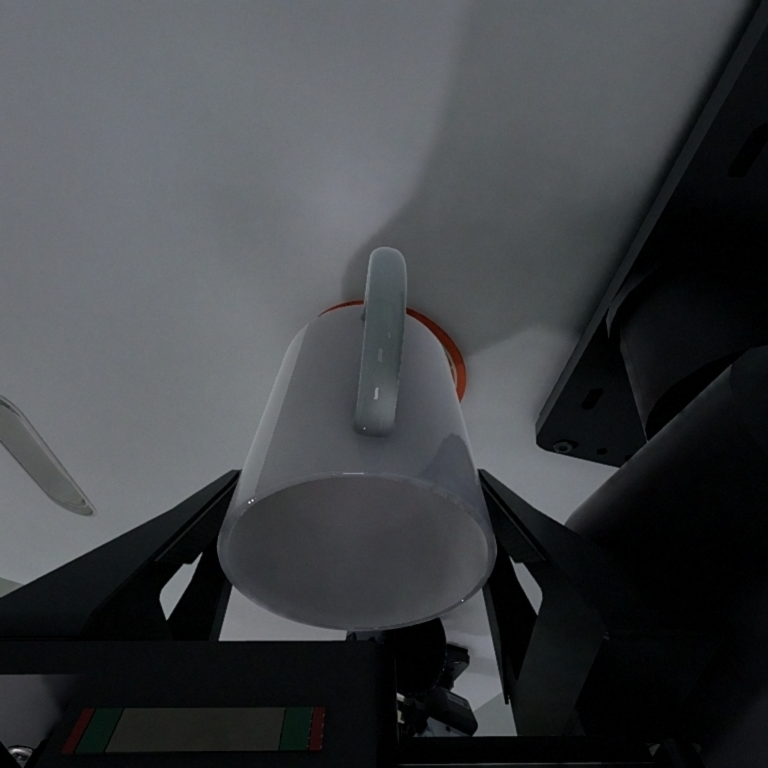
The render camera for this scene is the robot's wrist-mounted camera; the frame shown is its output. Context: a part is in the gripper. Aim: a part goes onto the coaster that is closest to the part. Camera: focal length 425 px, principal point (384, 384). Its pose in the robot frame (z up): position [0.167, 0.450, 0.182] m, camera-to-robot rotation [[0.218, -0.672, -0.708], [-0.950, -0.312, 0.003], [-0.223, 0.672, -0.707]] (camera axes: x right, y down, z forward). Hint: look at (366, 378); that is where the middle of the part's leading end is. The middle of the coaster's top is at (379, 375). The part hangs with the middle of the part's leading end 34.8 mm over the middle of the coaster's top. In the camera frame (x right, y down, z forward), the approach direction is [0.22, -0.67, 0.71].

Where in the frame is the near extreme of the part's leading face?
(388, 306)

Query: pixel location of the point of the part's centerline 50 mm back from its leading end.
(363, 452)

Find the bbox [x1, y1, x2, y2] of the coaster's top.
[299, 302, 466, 432]

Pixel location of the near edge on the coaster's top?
(405, 309)

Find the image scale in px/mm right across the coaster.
1.7

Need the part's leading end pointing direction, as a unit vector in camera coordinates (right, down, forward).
[-0.01, -0.58, 0.81]

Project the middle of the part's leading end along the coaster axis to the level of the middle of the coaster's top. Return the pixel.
(382, 335)

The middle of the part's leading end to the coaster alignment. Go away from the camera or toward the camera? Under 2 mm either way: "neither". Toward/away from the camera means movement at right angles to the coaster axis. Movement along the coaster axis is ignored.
away

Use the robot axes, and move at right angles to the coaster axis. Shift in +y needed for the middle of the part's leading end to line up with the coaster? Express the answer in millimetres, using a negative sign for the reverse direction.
-4.9

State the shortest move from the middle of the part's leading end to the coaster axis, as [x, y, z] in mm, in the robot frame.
[-29.6, -4.9, 0.0]

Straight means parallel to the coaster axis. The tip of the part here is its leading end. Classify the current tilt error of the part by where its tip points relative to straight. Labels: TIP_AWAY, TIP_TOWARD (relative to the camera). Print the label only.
TIP_AWAY

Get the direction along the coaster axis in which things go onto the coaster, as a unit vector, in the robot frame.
[0.00, 0.00, -1.00]

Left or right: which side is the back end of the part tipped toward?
Right

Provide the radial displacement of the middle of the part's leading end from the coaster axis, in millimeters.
30.0 mm
